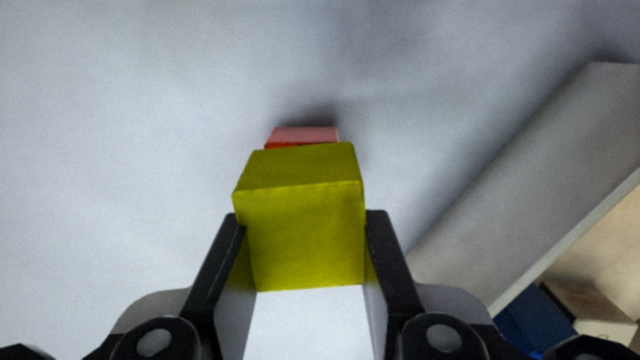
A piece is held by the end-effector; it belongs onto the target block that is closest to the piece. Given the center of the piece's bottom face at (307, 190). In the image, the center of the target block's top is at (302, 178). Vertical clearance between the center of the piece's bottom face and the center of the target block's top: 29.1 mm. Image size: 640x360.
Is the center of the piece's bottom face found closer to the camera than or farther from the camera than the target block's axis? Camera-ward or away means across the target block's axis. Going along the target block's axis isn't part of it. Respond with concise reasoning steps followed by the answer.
Leading end at (307, 190), target block at (302, 178)
Gap along the axis ≈ 29.1 mm
Pushed straight on, it lands at (310, 161)
Its miss has a component of 18.3 px closer to the camera
Scale that way ≈ 2.43 px/mm
Offset = 18.3 / 2.43 = 7.5 mm
Answer: closer

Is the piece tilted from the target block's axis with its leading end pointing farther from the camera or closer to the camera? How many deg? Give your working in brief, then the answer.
If it were straight, the piece would be seen about 22° from end-on
It's seen about 27° from end-on
Its back end leans 27 - 22 = 5° farther from the camera, so its leading end points closer to the camera
Answer: 5° closer

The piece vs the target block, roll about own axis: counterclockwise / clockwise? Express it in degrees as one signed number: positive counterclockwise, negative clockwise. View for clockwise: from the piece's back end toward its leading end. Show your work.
Across its leading end, its midline runs from (259, 194) to (356, 185)
Matched to the target block, that would run from (258, 190) to (356, 189)
So it's rolled about 6° counterclockwise
Answer: +6

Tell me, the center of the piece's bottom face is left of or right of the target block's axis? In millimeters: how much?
2.3 mm right

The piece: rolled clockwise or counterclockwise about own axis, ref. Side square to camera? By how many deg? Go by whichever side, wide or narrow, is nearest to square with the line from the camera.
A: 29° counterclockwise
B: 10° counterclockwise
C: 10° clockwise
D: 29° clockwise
B
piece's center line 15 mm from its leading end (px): (306, 215)
